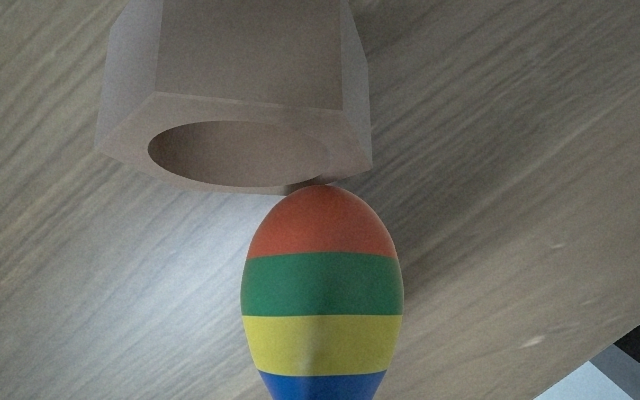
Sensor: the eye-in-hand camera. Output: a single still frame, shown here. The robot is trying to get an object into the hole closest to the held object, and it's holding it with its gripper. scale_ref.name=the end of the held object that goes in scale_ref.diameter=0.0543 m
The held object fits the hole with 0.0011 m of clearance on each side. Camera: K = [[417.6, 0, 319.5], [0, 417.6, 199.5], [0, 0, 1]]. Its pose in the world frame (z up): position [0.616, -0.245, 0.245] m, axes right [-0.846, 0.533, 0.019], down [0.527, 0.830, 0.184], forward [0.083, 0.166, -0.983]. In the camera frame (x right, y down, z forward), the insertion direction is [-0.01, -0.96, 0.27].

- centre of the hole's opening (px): (243, 160)
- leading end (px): (321, 187)
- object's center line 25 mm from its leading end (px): (321, 252)
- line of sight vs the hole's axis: 69°
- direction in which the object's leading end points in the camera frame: [-0.01, -0.96, 0.29]
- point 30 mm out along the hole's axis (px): (239, 255)
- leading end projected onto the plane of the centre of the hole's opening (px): (321, 186)
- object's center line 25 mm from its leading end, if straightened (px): (322, 252)

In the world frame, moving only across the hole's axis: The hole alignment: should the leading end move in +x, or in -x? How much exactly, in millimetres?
14.8 mm +x

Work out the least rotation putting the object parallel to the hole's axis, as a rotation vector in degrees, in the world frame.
[-1, 0, 0]

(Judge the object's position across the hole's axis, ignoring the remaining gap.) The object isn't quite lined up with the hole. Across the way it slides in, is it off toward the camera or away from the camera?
away

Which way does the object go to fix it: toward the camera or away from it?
Toward the camera, 26.3 mm.

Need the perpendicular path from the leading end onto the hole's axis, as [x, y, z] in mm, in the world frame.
[14.8, -23.8, 25.1]

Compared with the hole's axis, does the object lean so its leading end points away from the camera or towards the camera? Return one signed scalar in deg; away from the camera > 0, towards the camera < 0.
1
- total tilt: 1°
